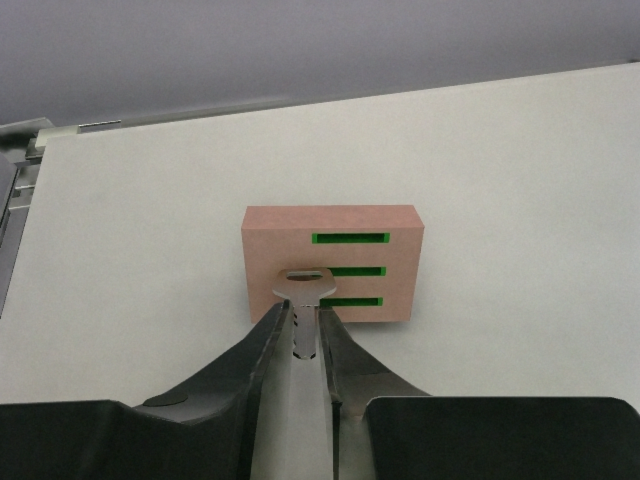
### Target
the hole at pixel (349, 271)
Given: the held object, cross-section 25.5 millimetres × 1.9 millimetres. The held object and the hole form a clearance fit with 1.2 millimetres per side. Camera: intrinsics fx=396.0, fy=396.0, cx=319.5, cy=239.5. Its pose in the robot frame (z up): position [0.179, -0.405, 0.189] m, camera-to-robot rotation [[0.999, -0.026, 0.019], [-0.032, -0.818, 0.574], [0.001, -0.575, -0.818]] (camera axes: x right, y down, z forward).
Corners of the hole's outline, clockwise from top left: (316, 268), (381, 267), (380, 275), (316, 276)
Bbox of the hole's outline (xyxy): [316, 267, 381, 276]
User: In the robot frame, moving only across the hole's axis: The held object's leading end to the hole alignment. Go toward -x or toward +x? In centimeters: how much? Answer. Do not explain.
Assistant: 1.91 cm +x
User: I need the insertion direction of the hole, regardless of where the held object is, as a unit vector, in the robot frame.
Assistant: [0.00, 0.91, -0.42]
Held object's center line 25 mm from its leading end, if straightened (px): (304, 308)
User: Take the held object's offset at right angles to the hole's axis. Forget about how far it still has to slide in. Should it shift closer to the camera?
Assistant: No
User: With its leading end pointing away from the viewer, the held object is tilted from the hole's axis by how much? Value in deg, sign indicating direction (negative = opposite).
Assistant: 1.3
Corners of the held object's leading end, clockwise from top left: (280, 268), (329, 267), (329, 270), (280, 272)
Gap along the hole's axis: 0.29 cm
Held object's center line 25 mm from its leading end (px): (304, 307)
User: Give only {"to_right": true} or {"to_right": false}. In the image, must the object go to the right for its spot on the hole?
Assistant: {"to_right": true}
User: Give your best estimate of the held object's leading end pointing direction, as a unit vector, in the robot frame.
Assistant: [0.00, 0.90, -0.44]
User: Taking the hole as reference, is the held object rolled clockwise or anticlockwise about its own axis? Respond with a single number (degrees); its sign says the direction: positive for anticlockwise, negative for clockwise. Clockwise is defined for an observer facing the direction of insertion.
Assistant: 1.3
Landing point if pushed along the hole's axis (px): (304, 265)
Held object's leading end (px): (304, 269)
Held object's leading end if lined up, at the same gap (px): (349, 275)
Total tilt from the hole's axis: 1.3 degrees
